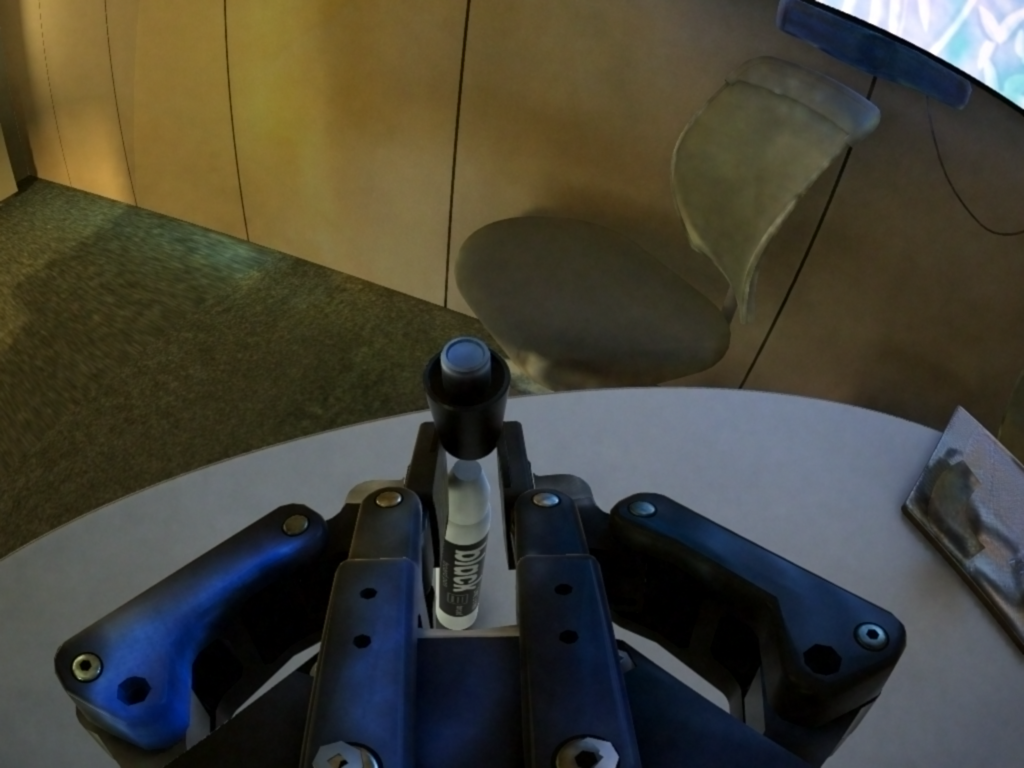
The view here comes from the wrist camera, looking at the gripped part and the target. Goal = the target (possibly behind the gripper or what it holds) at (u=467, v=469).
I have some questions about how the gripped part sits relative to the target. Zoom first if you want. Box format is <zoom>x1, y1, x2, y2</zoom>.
<zoom>380, 330, 580, 530</zoom>
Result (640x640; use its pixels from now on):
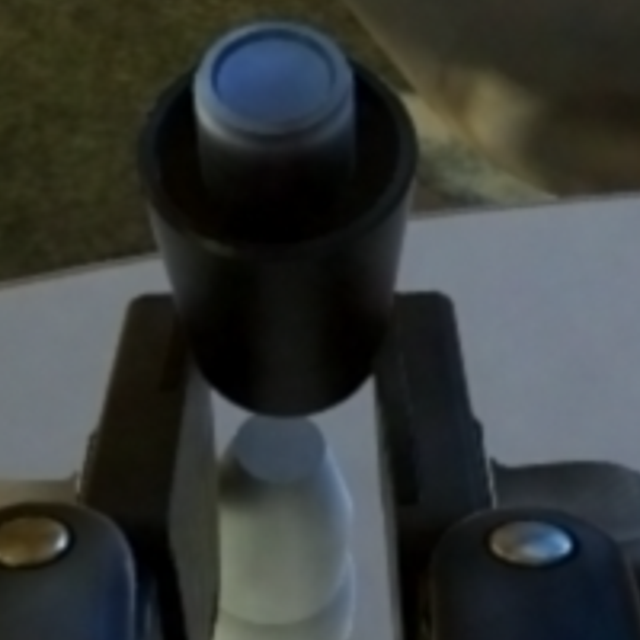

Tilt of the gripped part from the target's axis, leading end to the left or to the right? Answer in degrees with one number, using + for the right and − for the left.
+5

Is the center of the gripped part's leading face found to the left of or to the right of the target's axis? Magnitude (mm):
0 mm

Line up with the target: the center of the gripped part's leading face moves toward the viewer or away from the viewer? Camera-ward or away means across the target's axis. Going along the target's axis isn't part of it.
away

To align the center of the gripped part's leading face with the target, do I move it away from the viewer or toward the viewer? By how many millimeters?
2 mm away

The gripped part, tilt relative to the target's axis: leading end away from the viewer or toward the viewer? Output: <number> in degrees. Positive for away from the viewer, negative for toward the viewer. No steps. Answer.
+8

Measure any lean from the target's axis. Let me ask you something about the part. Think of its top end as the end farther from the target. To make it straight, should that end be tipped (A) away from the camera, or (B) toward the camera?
A

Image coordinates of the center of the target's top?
(279, 445)

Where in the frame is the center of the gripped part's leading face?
(287, 336)

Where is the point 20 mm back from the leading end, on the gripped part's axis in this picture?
(278, 177)

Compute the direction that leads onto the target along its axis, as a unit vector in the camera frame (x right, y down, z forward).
[-0.12, 0.72, 0.68]

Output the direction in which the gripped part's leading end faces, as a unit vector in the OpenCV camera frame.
[-0.03, 0.63, 0.78]

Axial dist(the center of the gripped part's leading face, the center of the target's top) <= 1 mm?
no

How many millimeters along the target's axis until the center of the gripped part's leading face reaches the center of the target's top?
17 mm

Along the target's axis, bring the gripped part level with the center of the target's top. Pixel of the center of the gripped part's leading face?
(276, 464)
